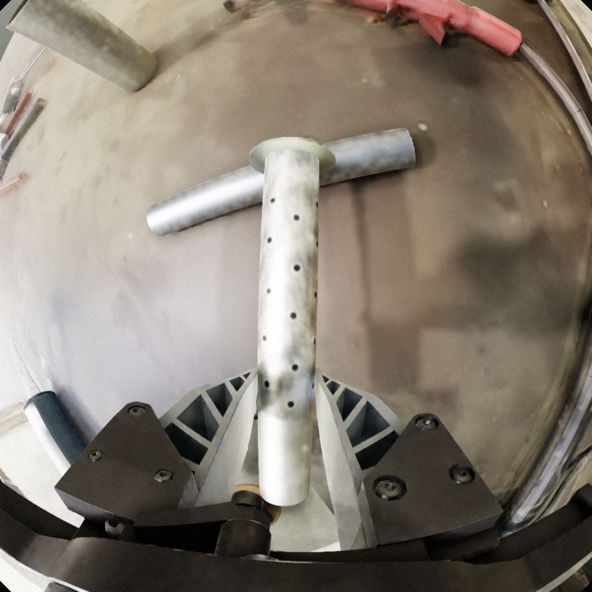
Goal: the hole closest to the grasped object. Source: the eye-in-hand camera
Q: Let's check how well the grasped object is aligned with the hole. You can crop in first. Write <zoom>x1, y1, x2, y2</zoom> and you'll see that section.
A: <zoom>130, 342, 380, 592</zoom>
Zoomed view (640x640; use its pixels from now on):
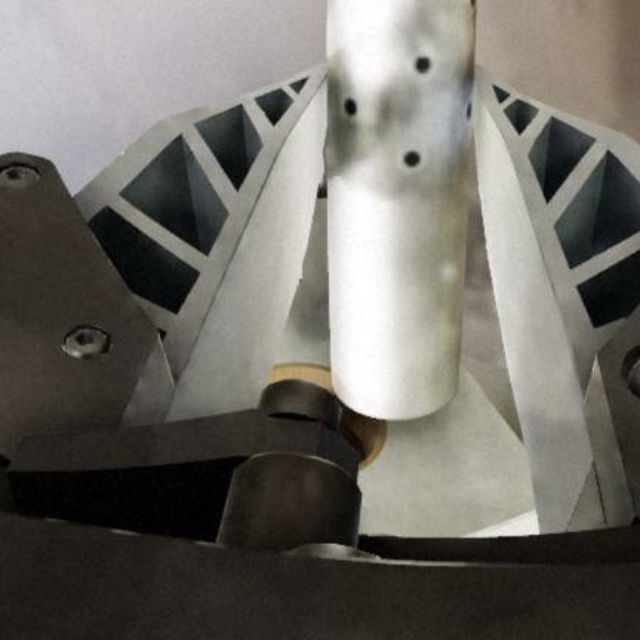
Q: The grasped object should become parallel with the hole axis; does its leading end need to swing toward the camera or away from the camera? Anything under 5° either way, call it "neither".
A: away
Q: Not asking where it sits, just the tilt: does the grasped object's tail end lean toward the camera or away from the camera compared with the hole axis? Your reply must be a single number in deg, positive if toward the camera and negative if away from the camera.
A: -9
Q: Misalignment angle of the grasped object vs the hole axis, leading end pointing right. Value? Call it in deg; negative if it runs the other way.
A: +13
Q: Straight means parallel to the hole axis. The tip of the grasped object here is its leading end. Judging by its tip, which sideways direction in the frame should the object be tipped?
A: Left
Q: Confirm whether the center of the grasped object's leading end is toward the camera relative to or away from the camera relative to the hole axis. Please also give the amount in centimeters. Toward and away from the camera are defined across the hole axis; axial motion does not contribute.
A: 1.04 cm away
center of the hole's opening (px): (309, 417)
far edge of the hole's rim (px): (327, 371)
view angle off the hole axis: 37°
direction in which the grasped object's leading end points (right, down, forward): [-0.03, 1.00, -0.01]
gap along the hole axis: 0.51 cm
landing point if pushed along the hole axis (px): (389, 398)
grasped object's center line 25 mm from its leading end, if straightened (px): (427, 289)
